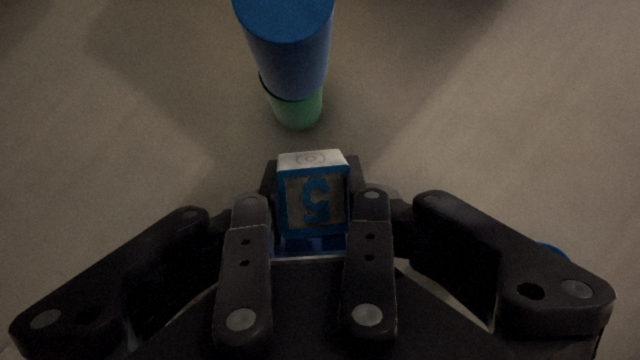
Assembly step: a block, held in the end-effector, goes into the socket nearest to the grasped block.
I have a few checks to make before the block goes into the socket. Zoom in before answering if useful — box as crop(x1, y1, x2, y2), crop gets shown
crop(230, 100, 410, 280)
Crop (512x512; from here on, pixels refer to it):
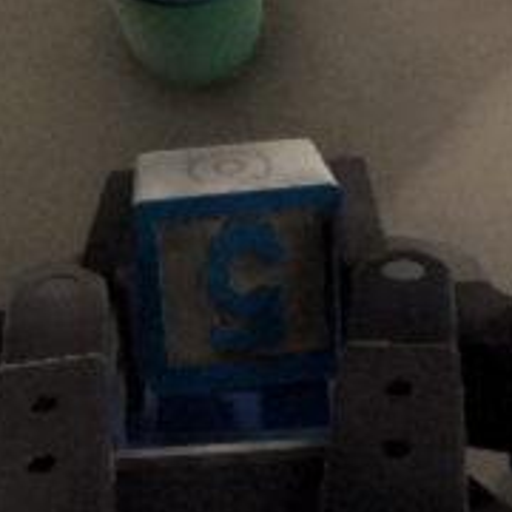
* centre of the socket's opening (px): (241, 366)
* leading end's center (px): (243, 347)
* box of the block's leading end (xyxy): [150, 304, 350, 398]
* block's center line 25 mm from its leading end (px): (230, 196)
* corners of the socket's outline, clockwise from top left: (152, 313), (329, 308), (345, 427), (139, 433)
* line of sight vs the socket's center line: 53°
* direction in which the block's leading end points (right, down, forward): [0.07, 0.95, 0.30]
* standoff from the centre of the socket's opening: 6 mm
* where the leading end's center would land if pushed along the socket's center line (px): (244, 375)
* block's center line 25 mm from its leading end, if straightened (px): (239, 209)

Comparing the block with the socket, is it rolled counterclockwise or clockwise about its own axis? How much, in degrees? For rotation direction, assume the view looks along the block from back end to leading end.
counterclockwise, 4°

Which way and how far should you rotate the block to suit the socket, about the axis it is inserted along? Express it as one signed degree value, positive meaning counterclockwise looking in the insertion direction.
-4°

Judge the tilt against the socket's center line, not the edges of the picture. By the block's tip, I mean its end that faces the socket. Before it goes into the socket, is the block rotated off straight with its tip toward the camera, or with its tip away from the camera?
It's rotated with its tip toward the camera.

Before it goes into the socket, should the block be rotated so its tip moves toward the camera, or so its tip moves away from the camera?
It should be rotated so its tip moves away from the camera.

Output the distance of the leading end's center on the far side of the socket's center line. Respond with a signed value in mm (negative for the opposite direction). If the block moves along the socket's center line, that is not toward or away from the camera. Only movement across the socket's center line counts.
-3

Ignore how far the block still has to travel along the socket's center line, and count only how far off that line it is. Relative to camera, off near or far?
Near

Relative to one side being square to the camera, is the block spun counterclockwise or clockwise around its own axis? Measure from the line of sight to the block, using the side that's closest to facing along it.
counterclockwise

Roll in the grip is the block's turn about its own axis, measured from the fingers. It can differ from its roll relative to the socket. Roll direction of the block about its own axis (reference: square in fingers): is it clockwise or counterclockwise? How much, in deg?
counterclockwise, 5°
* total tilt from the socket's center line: 13°
